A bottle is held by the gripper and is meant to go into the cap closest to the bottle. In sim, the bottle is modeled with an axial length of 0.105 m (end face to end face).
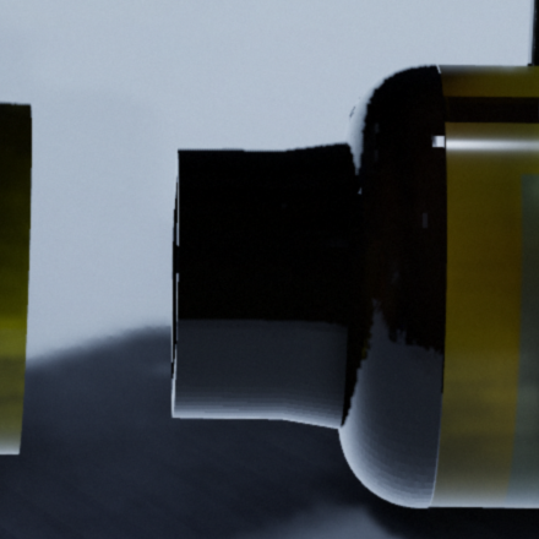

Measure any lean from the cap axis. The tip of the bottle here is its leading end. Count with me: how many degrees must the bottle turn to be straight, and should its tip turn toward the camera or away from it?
2 degrees, toward the camera.
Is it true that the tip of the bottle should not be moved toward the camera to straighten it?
No
